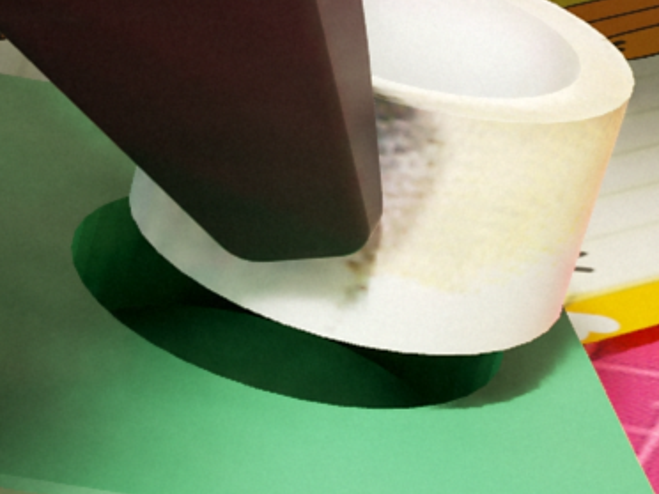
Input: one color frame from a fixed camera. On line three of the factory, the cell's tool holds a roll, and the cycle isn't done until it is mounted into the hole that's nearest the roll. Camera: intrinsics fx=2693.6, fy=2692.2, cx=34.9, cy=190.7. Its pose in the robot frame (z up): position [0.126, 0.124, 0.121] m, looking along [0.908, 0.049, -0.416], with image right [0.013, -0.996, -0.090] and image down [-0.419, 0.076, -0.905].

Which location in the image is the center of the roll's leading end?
[345, 242]
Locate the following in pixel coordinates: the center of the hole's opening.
[287, 292]
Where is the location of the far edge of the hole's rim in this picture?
[313, 208]
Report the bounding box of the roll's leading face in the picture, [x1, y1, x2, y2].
[128, 143, 560, 353]
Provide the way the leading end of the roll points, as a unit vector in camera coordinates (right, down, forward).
[-0.20, 0.89, 0.41]
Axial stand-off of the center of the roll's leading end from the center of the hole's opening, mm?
6.1 mm
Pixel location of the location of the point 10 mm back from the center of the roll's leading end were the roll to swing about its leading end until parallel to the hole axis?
[379, 127]
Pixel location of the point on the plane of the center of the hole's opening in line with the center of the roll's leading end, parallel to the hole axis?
[325, 309]
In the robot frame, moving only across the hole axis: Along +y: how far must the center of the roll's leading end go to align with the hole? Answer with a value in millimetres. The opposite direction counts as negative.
2.9
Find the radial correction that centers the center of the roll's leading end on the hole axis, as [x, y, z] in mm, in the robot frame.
[1.7, 2.9, 0.9]
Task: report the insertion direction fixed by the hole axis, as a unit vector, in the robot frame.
[0.00, 0.30, -0.95]
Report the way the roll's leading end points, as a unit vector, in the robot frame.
[0.00, 0.29, -0.96]
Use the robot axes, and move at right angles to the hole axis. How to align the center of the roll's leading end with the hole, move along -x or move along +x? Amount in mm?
1.7 mm +x
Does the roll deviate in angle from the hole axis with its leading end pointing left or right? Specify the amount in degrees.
1° right
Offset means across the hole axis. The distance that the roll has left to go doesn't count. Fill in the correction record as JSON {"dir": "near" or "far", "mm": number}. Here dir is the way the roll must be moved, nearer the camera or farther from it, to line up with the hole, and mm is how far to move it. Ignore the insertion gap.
{"dir": "far", "mm": 1.0}
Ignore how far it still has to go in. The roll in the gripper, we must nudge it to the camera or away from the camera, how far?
Away from the camera, 1.0 mm.
